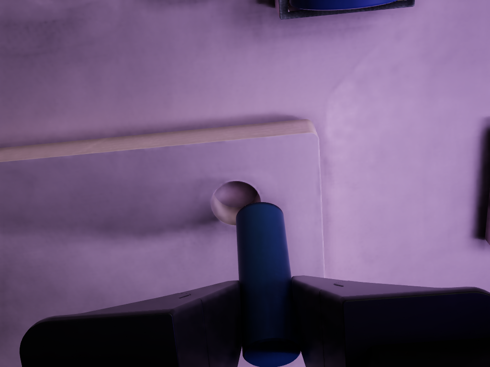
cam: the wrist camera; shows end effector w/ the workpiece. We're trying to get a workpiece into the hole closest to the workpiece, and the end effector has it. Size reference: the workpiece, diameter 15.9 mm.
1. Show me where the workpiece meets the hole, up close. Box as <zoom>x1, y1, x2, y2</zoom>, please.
<zoom>130, 117, 380, 367</zoom>
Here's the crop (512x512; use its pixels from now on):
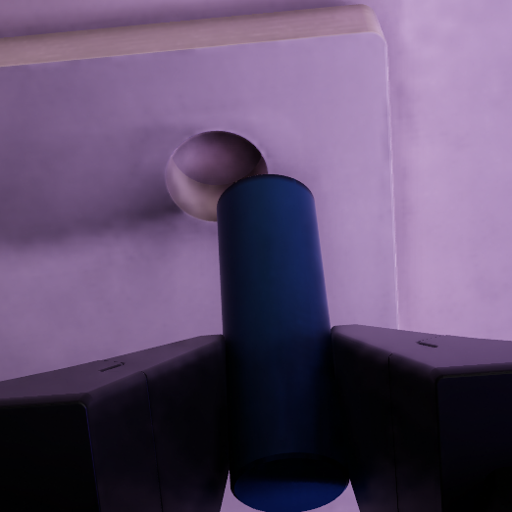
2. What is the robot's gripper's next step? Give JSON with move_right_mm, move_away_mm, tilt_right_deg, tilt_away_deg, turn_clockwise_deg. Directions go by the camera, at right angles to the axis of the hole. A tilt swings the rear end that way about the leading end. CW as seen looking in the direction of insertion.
{"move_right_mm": -7.9, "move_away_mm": 0.6, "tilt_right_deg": -1, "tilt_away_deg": -20, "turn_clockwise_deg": 0}
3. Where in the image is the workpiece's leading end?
(265, 205)
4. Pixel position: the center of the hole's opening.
(216, 177)
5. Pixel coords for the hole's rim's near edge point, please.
(214, 131)
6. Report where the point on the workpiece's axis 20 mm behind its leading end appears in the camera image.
(274, 305)
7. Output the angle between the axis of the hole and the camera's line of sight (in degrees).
27°
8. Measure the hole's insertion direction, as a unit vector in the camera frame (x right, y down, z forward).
[-0.02, -0.43, 0.90]
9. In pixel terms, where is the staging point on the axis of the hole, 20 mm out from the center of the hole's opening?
(217, 236)
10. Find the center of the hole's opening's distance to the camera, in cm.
20.4 cm
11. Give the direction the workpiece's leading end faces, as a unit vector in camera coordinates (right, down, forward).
[-0.05, -0.71, 0.70]
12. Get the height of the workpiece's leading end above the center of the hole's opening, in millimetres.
11.7 mm
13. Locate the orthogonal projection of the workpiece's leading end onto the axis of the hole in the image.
(217, 210)
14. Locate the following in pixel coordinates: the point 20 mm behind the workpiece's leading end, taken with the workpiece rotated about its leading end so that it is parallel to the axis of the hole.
(271, 270)
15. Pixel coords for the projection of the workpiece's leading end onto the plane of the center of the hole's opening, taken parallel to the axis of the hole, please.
(262, 172)
